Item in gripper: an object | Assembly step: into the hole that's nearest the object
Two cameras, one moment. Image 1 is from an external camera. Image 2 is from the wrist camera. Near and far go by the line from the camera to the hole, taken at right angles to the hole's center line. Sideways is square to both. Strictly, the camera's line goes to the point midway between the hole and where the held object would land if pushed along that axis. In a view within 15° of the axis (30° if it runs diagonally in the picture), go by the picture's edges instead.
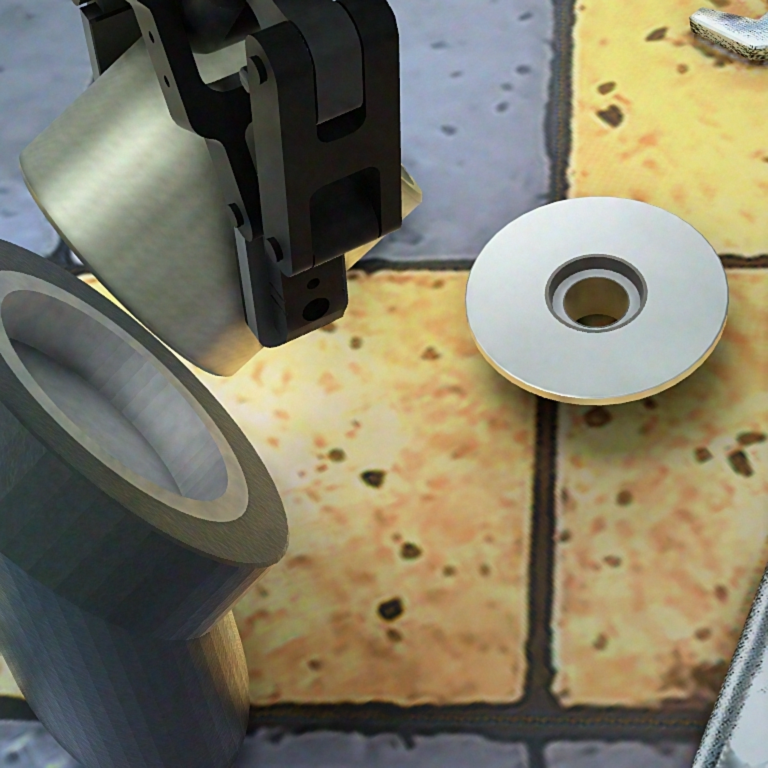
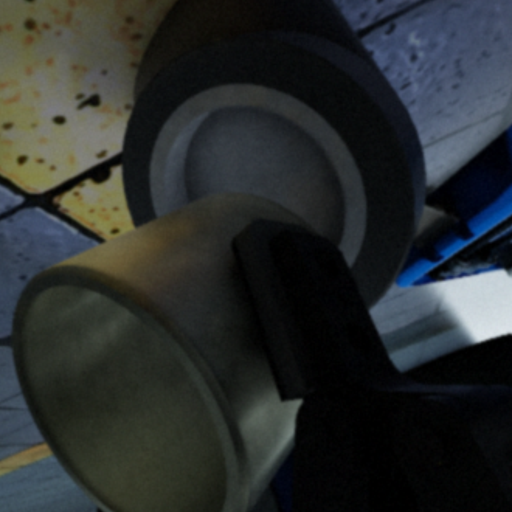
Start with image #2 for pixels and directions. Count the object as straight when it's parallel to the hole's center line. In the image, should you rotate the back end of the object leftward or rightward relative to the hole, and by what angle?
Rightward, 7°

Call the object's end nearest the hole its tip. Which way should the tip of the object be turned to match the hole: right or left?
Left

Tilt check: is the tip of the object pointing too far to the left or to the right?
right

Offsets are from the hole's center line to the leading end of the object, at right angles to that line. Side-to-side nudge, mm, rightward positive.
-22.4 mm

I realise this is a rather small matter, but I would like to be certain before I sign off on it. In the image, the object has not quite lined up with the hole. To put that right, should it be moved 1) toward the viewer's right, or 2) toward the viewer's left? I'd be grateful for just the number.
2

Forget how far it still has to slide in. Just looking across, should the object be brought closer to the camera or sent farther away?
closer

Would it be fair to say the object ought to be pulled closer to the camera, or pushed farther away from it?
pulled

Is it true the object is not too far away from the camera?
No
